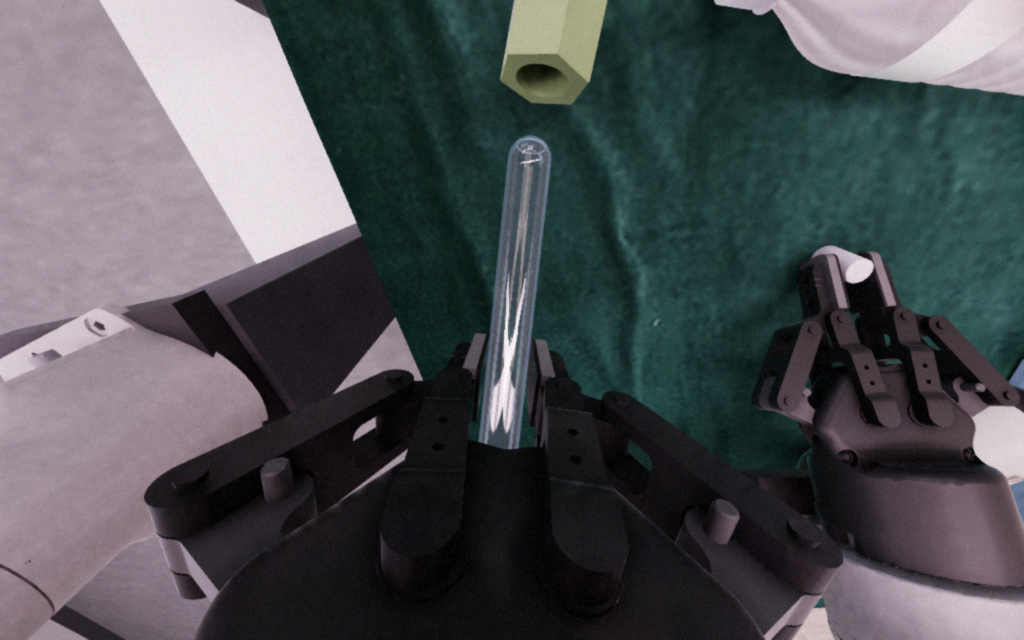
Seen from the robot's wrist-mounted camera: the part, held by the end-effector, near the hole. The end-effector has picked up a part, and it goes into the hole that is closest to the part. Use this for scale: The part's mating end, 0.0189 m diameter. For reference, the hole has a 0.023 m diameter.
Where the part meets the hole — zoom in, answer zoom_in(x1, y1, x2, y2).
zoom_in(360, 30, 660, 330)
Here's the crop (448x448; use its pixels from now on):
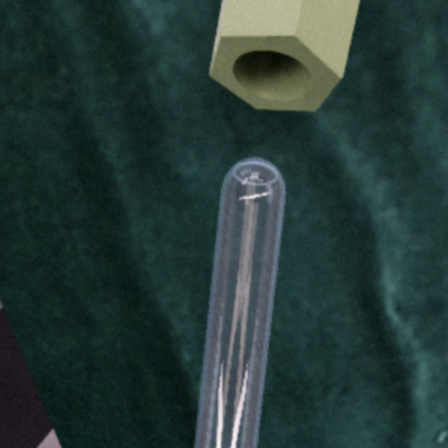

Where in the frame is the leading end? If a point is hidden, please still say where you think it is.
[256, 161]

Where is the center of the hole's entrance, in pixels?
[272, 77]

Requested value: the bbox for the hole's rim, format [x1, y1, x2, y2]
[233, 50, 313, 100]

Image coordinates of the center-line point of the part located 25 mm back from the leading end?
[247, 248]

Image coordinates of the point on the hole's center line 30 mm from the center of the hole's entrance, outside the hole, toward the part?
[250, 188]

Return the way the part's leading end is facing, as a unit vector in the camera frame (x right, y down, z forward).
[0.11, -0.99, -0.06]

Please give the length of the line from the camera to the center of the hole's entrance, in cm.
16.8 cm

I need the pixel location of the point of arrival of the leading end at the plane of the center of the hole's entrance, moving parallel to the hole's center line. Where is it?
[272, 81]

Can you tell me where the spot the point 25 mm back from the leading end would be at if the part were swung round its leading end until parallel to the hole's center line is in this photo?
[239, 249]

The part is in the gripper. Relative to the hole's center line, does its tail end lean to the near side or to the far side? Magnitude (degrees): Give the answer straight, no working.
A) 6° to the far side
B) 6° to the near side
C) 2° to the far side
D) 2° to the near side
B

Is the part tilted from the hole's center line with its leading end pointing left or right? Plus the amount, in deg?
left, 5°

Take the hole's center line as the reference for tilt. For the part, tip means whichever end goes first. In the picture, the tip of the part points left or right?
left

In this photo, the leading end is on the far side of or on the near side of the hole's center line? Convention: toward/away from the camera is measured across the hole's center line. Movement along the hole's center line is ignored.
far side
